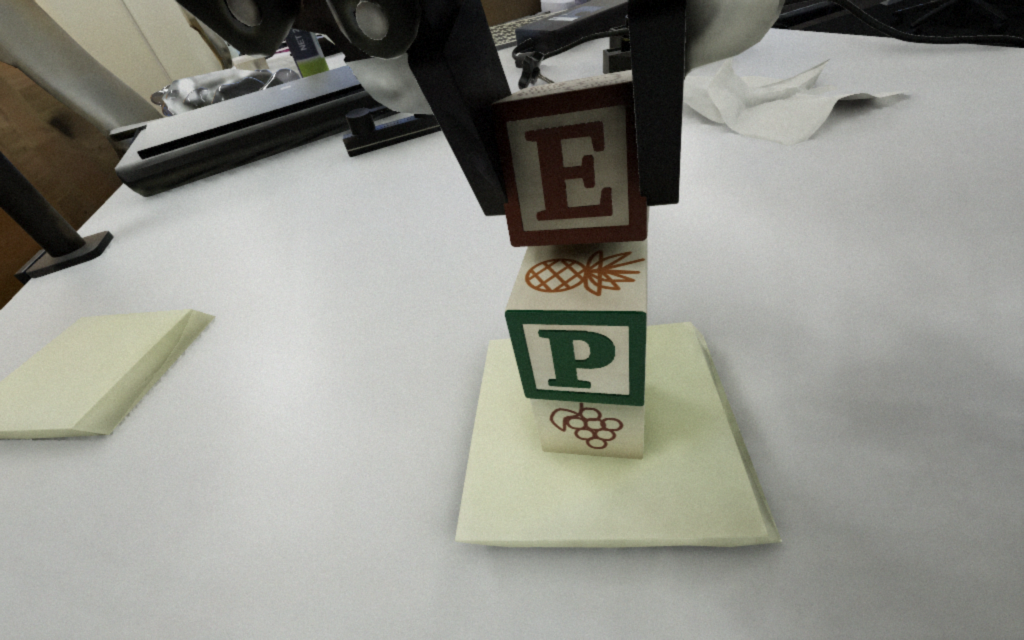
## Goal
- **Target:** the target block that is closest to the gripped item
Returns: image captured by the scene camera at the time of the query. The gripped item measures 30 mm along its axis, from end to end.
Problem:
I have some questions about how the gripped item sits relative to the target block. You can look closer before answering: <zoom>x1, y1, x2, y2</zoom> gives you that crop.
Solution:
<zoom>360, 0, 760, 400</zoom>
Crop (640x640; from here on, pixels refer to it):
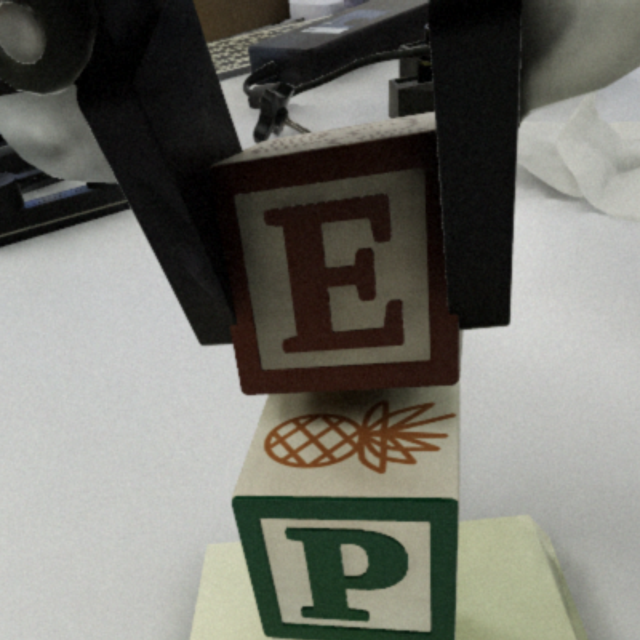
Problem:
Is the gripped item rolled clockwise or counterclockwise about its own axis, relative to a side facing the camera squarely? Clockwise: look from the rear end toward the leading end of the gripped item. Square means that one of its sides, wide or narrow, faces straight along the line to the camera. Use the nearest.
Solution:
Clockwise
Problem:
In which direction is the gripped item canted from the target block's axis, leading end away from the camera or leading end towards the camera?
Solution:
Towards
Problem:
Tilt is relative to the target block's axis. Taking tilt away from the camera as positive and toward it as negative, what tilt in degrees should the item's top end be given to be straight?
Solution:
-9°
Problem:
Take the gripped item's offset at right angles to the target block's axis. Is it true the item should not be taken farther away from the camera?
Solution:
Yes
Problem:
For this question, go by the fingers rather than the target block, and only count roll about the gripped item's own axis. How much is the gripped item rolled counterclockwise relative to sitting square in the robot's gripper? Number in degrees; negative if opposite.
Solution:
1
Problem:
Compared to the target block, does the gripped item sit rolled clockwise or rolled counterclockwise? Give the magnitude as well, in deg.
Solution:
1° clockwise
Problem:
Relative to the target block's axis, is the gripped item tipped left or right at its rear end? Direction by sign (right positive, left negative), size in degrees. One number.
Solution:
0
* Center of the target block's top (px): (351, 432)
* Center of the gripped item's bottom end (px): (360, 352)
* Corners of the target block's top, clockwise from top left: (271, 380), (461, 373), (460, 502), (227, 499)
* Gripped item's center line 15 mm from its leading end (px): (351, 250)
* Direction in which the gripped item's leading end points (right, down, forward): [0.17, 0.84, 0.51]
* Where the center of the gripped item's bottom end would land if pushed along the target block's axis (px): (362, 383)
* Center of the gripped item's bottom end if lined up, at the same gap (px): (348, 401)
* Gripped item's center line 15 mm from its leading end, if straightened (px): (352, 255)
